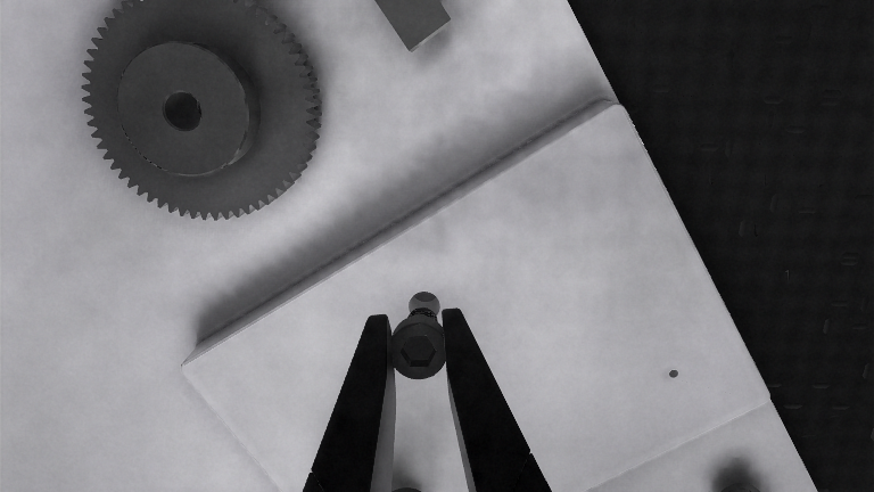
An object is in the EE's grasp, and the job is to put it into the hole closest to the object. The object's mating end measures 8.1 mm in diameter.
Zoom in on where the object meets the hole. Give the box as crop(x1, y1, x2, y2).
crop(300, 240, 500, 440)
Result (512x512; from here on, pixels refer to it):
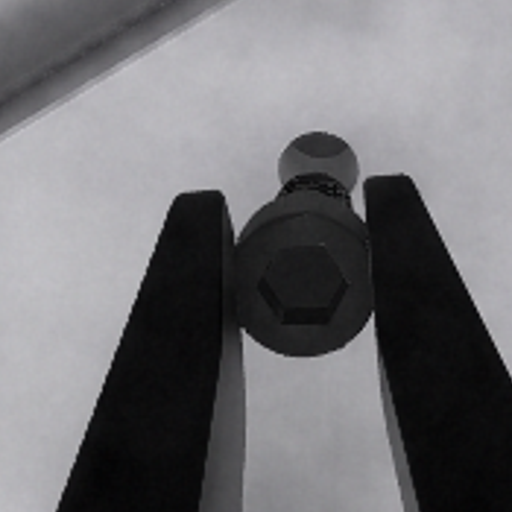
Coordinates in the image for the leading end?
(313, 210)
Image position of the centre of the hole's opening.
(318, 169)
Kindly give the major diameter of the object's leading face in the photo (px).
80 px
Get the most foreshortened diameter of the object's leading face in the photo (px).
77 px
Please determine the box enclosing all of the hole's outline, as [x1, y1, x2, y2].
[279, 133, 357, 205]
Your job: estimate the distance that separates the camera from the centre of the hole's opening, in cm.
16.9 cm
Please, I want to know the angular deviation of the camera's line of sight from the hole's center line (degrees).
23°
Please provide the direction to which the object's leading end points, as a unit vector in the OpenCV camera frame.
[0.01, -0.09, 1.00]
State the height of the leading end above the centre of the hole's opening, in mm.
15.7 mm
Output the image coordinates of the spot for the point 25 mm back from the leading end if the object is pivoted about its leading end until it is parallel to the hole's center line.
(304, 331)
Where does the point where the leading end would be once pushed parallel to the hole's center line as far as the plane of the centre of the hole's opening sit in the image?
(317, 151)
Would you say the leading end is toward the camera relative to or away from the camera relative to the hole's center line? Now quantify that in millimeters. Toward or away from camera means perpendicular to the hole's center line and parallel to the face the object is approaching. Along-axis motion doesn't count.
Toward, 2.2 mm
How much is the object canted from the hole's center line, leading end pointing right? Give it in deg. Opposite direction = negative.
1
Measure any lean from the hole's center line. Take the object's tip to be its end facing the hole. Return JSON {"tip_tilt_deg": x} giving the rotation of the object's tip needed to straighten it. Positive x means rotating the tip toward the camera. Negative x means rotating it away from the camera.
{"tip_tilt_deg": 12}
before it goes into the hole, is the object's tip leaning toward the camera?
no
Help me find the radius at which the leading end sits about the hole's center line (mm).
2.2 mm
